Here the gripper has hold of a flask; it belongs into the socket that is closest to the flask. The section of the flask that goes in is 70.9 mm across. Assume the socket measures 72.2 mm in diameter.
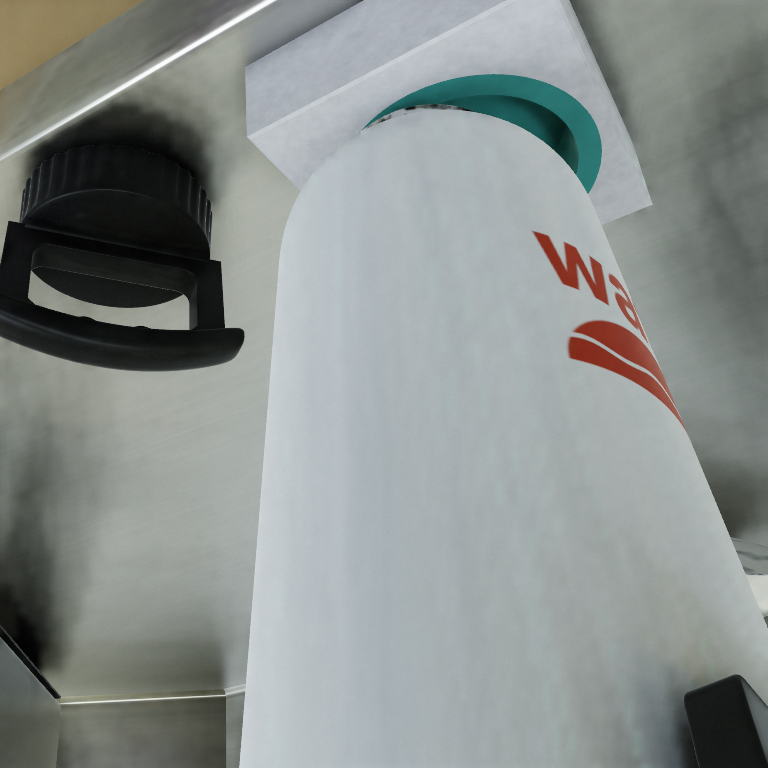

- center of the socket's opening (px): (469, 180)
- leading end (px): (428, 197)
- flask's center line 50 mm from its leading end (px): (443, 291)
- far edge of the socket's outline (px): (479, 246)
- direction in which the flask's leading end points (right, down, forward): [-0.04, -0.67, 0.74]
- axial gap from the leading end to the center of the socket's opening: 13.6 mm
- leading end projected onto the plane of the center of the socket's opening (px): (423, 165)
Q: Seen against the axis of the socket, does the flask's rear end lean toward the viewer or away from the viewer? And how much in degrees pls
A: toward, 18 degrees
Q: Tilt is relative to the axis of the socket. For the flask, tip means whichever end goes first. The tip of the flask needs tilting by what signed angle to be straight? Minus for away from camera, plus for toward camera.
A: +18°
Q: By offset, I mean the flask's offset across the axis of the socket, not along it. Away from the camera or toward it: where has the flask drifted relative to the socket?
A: Toward it
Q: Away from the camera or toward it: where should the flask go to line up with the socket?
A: Away from it
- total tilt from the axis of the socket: 18 degrees
